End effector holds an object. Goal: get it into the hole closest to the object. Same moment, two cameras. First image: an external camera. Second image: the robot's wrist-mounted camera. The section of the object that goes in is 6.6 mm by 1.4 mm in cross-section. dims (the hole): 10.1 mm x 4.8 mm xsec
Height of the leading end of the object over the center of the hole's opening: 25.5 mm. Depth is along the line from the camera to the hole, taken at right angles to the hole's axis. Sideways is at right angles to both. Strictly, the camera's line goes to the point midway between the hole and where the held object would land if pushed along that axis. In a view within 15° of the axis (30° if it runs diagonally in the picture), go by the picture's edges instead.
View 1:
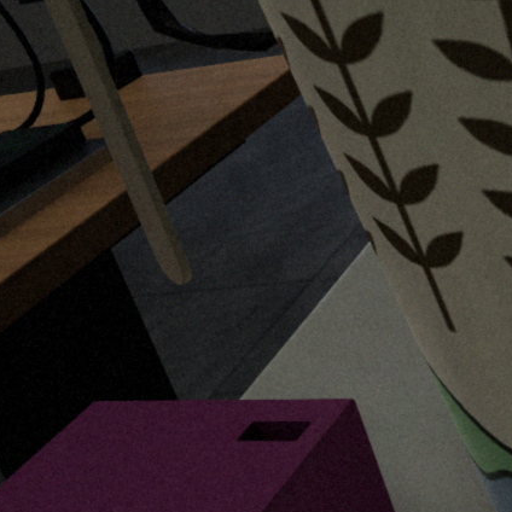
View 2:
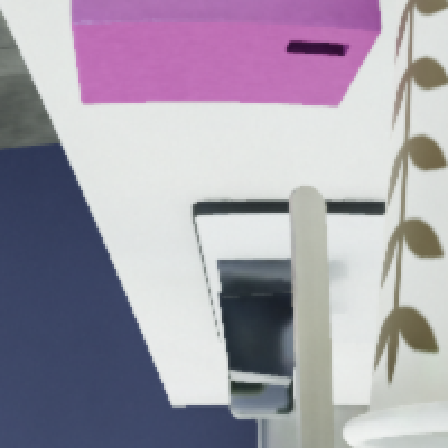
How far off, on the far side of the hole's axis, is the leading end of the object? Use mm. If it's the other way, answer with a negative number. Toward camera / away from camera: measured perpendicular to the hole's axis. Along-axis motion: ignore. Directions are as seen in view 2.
2.0
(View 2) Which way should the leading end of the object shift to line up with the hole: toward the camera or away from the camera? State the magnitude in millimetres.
2.0 mm toward
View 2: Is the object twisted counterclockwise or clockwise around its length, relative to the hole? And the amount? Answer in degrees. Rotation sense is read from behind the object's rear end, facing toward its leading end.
26 degrees clockwise
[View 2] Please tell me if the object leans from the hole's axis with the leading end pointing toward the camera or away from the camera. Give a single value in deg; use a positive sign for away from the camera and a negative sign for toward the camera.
0
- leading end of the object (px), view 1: (181, 282)
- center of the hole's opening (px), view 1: (273, 431)
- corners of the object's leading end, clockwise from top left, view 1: (166, 281), (175, 276), (196, 283), (187, 288)
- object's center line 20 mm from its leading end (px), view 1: (120, 138)
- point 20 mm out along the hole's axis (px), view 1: (224, 308)
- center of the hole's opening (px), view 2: (317, 48)
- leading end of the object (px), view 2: (306, 186)
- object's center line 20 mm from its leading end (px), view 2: (311, 299)
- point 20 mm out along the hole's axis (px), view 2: (324, 152)
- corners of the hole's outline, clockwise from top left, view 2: (289, 40), (351, 44), (345, 56), (284, 52)
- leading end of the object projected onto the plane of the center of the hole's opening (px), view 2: (298, 53)
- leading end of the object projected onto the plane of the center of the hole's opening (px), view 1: (248, 441)
